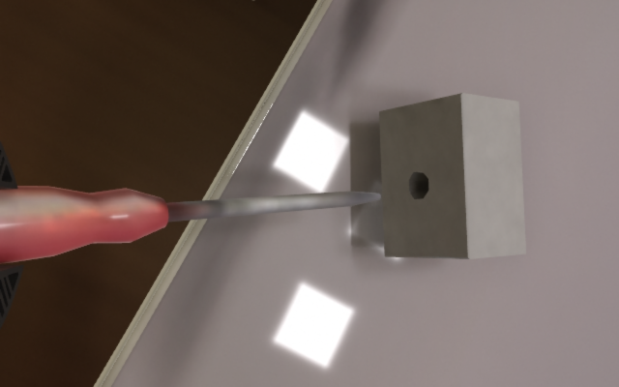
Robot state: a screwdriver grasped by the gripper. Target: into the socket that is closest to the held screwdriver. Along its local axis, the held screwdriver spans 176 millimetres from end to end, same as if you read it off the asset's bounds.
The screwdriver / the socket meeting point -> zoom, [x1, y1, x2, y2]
[300, 140, 460, 300]
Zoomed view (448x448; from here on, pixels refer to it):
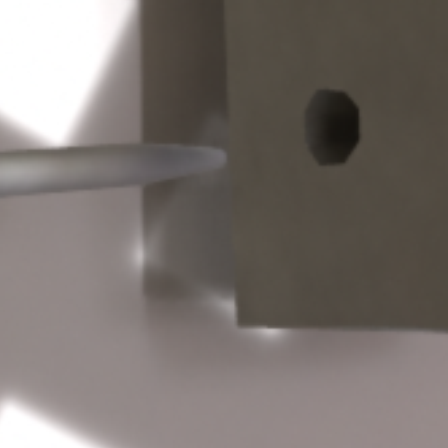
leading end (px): (221,157)
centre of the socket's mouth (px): (330,126)
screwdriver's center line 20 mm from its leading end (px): (119,165)
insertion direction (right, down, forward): [0.79, 0.00, 0.62]
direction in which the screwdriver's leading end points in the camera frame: [0.77, -0.05, 0.63]
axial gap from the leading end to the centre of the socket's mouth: 25.0 mm
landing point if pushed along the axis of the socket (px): (338,157)
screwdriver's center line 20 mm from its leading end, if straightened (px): (117,157)
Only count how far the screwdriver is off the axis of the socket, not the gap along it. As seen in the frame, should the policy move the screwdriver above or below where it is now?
Above
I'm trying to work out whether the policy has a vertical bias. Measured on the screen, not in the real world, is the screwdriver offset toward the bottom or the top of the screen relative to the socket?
Bottom
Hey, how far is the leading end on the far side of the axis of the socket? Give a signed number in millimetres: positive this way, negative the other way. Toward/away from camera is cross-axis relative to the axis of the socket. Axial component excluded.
-1.9
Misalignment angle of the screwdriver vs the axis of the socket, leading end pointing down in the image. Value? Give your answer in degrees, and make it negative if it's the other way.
-3
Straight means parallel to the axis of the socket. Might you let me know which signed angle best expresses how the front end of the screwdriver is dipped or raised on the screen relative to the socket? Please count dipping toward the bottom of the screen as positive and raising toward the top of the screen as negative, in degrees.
-3°
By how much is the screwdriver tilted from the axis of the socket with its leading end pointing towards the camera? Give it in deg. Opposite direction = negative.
-1
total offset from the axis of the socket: 5.1 mm
